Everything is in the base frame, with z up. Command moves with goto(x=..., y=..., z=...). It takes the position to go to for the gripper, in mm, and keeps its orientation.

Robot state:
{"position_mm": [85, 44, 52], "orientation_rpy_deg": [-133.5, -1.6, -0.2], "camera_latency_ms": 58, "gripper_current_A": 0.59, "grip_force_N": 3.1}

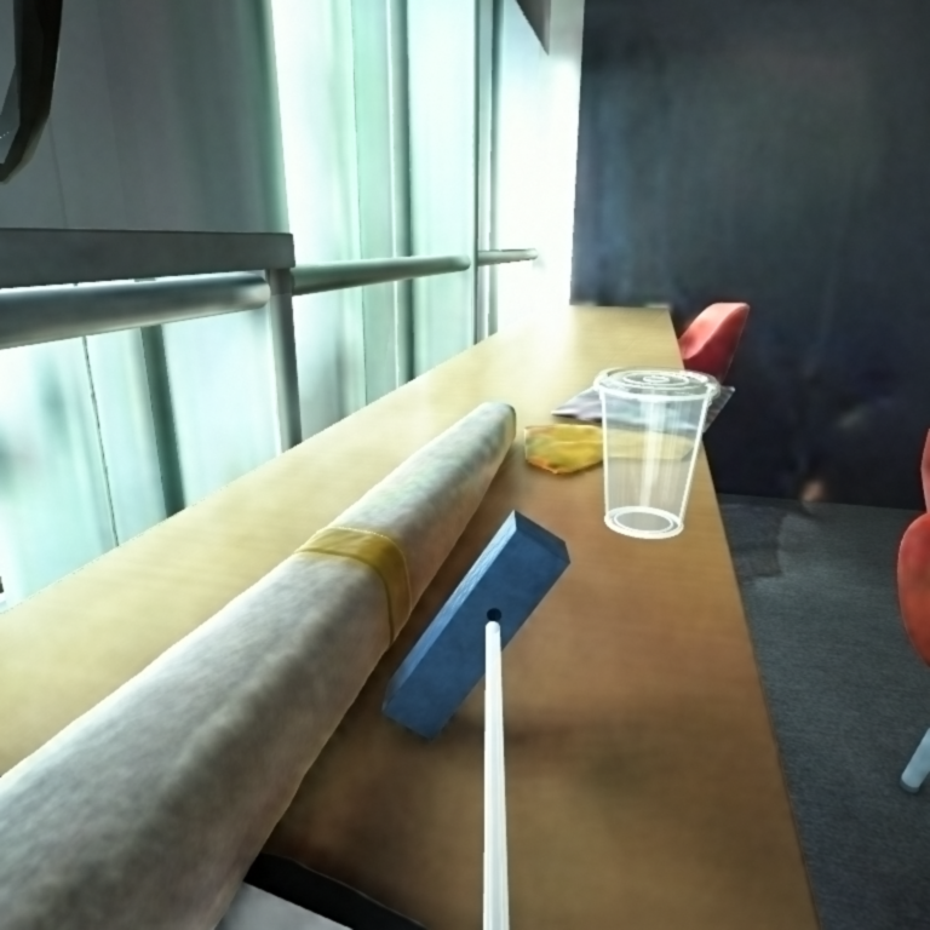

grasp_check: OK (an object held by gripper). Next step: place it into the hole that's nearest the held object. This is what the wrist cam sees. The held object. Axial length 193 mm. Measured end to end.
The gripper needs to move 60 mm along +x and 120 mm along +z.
goto(x=145, y=44, z=172)
